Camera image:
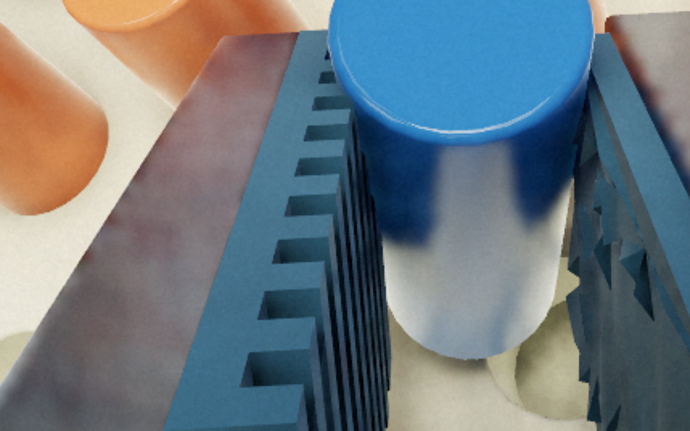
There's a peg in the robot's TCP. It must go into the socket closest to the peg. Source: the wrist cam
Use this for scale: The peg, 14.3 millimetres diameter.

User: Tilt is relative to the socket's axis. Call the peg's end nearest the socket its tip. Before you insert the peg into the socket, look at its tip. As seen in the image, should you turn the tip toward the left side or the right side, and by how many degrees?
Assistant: The right side, 14.3 degrees
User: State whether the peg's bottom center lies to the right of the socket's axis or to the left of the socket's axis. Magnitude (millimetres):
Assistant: 7.1 mm left
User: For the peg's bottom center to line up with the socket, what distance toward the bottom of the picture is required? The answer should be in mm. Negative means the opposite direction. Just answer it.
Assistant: 4.3
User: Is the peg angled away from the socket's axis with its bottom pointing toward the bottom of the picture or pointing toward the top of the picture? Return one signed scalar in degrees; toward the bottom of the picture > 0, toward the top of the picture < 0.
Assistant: 1.0
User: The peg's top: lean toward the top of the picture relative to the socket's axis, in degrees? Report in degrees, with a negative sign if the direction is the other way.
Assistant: 1.0
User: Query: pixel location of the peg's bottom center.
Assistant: (470, 277)
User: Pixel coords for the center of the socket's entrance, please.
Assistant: (563, 333)
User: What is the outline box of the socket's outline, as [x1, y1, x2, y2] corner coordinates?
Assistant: [482, 254, 647, 418]
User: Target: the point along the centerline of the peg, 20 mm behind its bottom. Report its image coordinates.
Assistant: (466, 178)
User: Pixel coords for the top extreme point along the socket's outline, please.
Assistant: (560, 254)
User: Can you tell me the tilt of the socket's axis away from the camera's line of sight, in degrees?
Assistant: 18.9
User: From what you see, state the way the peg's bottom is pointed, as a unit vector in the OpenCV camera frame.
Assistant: [0.02, 0.47, 0.88]
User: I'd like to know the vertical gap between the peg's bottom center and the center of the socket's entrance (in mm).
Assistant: 4.0
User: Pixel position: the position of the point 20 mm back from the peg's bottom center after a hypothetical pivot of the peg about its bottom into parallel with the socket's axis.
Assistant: (395, 187)
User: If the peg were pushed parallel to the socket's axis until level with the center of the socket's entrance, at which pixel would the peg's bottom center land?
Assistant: (481, 291)
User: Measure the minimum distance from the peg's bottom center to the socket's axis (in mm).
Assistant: 8.3
